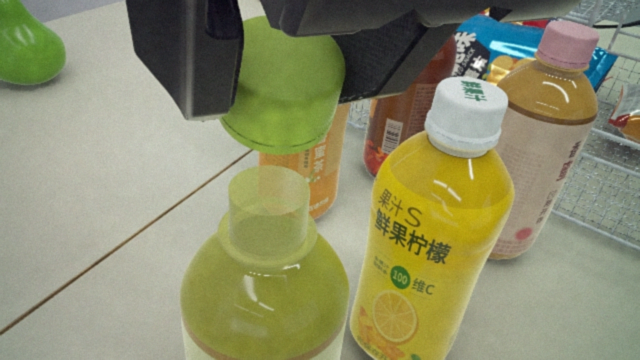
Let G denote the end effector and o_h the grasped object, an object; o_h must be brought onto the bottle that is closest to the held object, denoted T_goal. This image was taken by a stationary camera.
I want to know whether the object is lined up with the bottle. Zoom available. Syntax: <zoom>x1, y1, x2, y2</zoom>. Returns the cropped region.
<zoom>120, 0, 460, 340</zoom>
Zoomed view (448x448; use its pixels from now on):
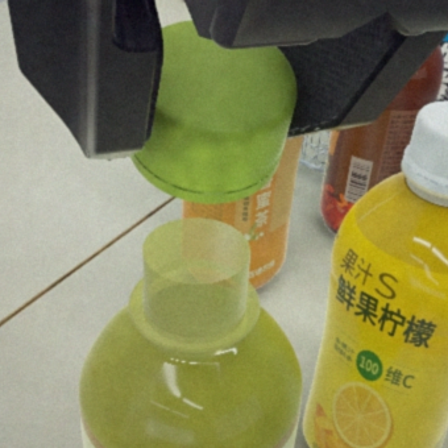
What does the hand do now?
Swing the object's tail end 4 deg left and 19 deg away from the camera, pivoting on its bottom. Move the object 1.0 mm left and 4.5 mm away from the camera. Then slide it straight on.
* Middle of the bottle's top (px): x=197, y=248
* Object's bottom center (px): x=205, y=143
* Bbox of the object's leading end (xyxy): [127, 89, 279, 205]
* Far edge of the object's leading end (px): x=208, y=90
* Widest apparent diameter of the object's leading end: 154 px
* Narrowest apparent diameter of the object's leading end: 114 px
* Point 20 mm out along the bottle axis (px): x=199, y=172
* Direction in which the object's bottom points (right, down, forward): [-0.17, 0.55, 0.81]
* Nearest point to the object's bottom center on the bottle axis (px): x=200, y=132
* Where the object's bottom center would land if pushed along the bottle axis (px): x=201, y=261
